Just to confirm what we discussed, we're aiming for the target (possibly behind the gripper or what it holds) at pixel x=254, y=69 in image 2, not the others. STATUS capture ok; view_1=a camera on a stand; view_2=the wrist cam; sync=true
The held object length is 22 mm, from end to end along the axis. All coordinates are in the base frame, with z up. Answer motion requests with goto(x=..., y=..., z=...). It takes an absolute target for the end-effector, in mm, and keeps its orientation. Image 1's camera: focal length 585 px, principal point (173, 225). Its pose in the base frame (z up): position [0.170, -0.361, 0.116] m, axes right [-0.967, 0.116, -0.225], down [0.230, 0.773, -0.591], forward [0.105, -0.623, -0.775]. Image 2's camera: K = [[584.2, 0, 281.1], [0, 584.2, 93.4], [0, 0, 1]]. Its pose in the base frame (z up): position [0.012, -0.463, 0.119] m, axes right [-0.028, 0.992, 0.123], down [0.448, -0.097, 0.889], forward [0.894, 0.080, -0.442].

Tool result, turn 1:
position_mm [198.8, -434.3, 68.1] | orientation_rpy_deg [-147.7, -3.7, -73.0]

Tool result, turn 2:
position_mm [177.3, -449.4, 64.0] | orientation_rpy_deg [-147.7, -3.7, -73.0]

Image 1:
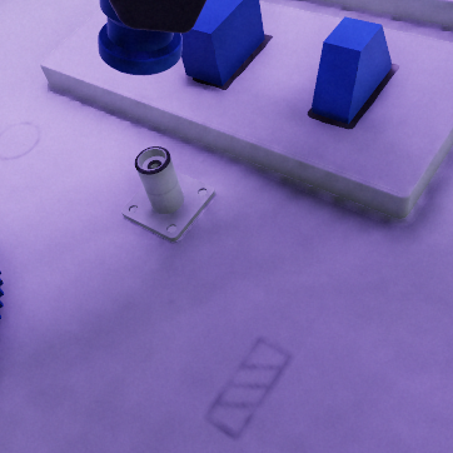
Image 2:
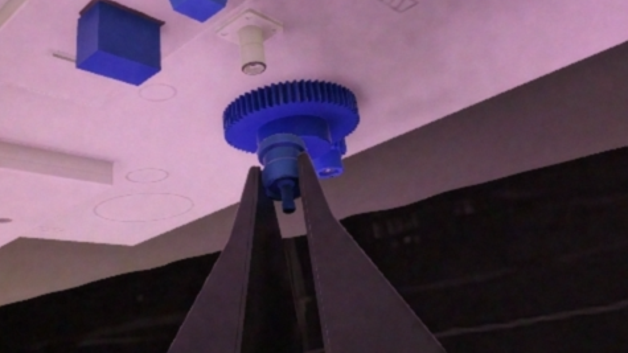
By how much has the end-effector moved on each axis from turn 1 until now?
[-21.5, -15.1, -4.1]
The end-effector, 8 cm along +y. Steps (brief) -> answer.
Now at [177.3, -449.4, 64.0]
Move by [0.0, 80.0, 0.0]
x: 177.3 + 0.0 = 177.3
y: -449.4 + 80.0 = -369.4
z: 64.0 + 0.0 = 64.0
Final answer: goto(x=177.3, y=-369.4, z=64.0)
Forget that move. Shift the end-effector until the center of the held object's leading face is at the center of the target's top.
goto(x=182.9, y=-454.5, z=32.8)
